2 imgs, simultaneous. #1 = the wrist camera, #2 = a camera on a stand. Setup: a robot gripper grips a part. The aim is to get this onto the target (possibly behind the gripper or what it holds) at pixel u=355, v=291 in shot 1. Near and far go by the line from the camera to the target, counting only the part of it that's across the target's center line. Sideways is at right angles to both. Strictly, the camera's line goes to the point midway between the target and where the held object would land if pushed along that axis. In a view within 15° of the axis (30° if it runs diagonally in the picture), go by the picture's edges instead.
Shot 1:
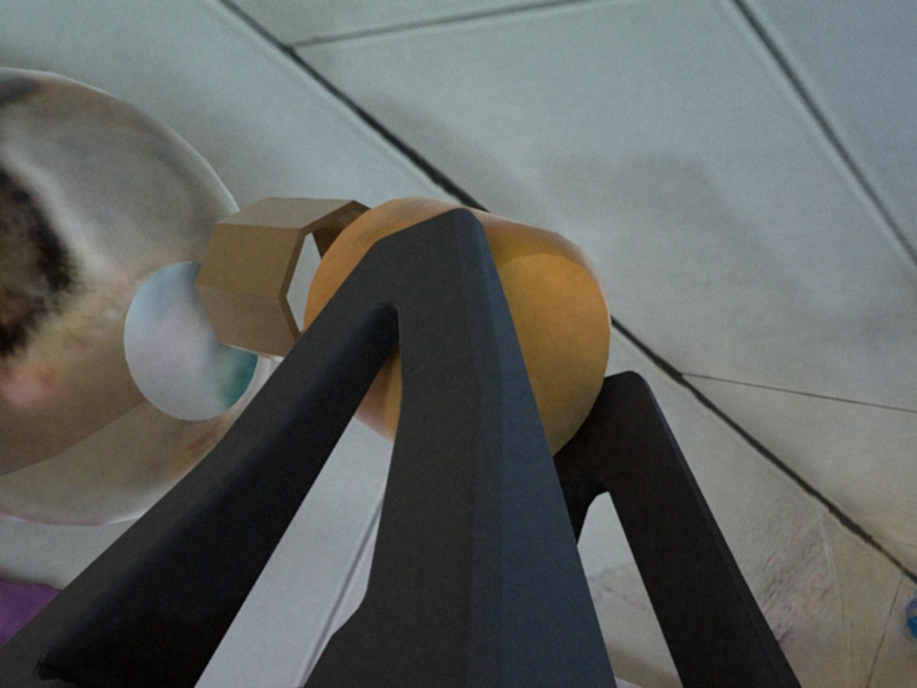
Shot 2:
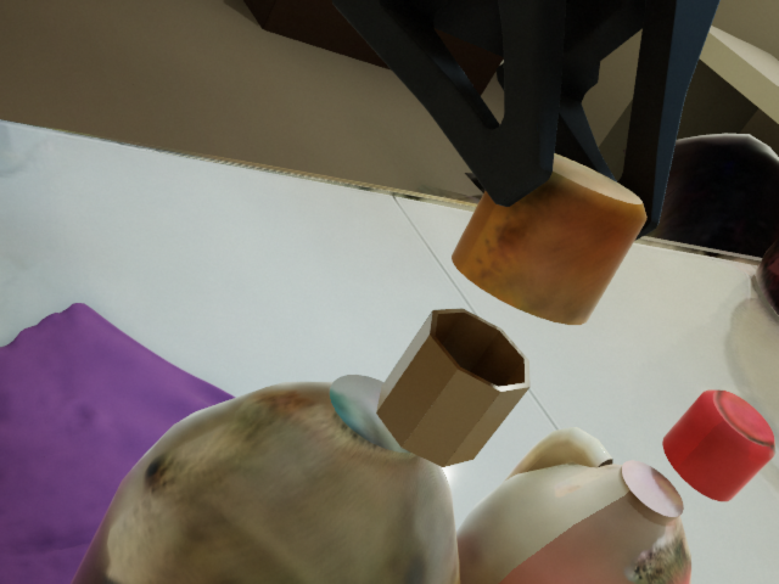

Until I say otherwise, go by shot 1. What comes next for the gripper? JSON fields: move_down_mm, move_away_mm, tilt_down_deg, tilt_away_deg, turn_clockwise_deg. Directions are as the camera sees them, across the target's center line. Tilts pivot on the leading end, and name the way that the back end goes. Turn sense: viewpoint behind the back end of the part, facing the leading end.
{"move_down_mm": -2.0, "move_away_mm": 3.1, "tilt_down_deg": -11, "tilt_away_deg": 5, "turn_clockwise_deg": 0}
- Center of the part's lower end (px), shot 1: (407, 312)
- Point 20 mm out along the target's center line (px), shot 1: (438, 303)
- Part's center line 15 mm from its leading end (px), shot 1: (467, 342)
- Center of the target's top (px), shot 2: (480, 347)
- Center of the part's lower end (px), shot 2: (519, 286)
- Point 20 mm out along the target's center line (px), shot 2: (527, 283)
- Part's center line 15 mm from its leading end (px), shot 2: (548, 227)
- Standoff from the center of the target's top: 16.9 mm
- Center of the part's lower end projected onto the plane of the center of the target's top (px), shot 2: (481, 339)
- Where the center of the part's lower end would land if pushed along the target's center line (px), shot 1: (338, 301)
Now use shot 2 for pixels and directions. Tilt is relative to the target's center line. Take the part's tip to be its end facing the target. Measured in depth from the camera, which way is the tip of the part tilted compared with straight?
Toward the camera
